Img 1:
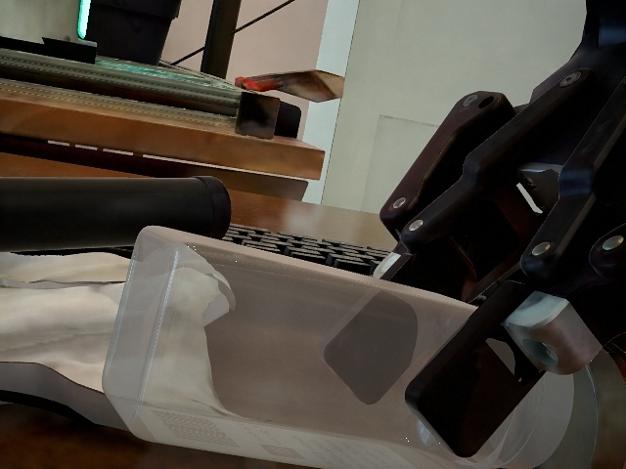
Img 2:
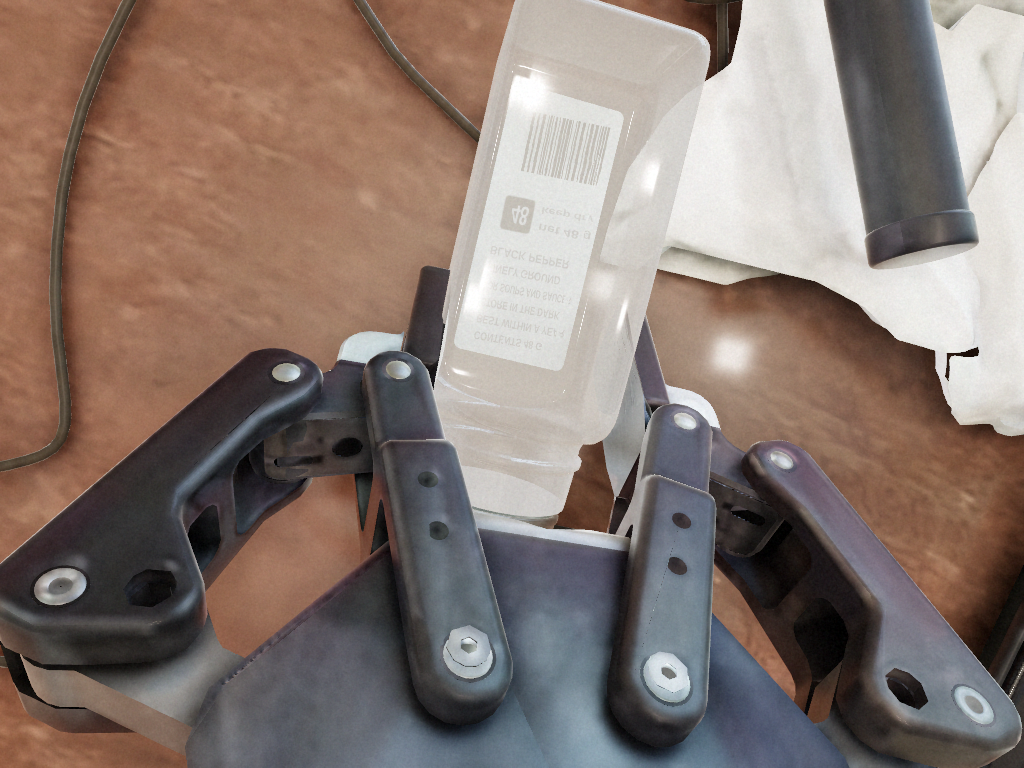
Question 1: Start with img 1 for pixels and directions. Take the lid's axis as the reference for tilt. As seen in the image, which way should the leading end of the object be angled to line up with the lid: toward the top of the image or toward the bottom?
top

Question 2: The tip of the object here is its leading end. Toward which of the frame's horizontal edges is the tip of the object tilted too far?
Toward the bottom edge

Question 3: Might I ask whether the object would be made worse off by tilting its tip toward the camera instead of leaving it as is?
No

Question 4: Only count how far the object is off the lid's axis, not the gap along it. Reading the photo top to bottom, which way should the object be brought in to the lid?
Toward the bottom

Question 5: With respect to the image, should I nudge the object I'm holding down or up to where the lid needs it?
down

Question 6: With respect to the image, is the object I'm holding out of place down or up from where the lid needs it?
up

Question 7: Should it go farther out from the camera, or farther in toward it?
Farther in toward the camera, 3.3 mm.

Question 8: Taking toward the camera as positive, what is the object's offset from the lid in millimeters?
-3.3 mm
